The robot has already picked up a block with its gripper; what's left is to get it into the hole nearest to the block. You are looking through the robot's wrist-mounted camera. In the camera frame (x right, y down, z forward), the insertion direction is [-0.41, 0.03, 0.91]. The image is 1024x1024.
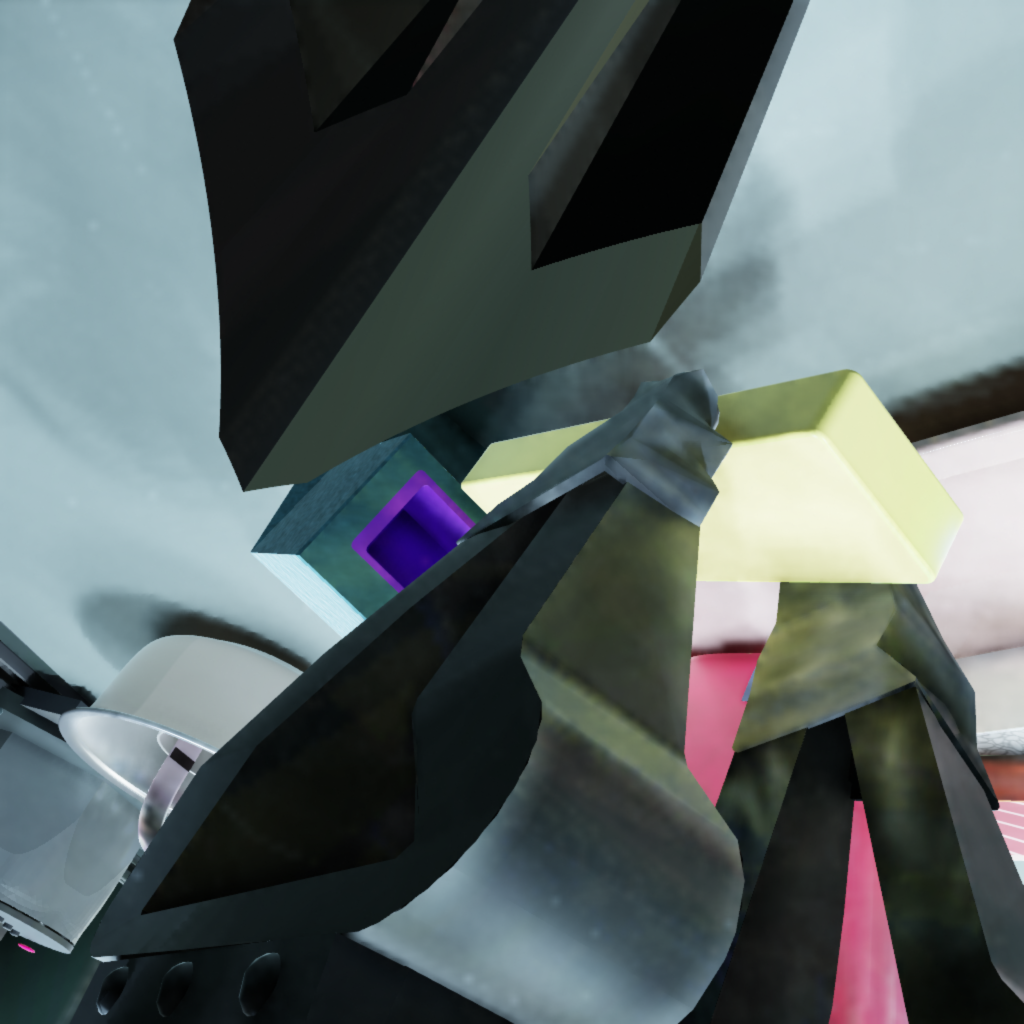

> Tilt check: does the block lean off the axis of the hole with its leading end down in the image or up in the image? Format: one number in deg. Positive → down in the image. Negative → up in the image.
+1
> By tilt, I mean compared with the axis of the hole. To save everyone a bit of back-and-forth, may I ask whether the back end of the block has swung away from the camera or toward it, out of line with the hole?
Away
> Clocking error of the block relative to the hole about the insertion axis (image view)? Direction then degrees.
CCW 3 deg
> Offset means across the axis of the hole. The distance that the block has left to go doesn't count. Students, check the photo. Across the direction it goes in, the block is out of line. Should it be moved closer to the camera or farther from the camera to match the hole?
Closer
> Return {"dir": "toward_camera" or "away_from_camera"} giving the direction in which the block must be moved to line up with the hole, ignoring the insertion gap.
{"dir": "toward_camera"}
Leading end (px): (521, 512)
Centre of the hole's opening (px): (458, 578)
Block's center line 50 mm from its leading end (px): (731, 493)
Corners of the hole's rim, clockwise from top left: (425, 482), (545, 604), (490, 671), (364, 549)
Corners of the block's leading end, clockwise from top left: (488, 442), (581, 538), (552, 580), (456, 485)
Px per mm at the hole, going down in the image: 5.9
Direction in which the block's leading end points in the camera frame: [-0.54, 0.05, 0.84]
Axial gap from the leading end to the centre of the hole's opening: 2.5 mm
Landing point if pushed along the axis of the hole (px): (515, 513)
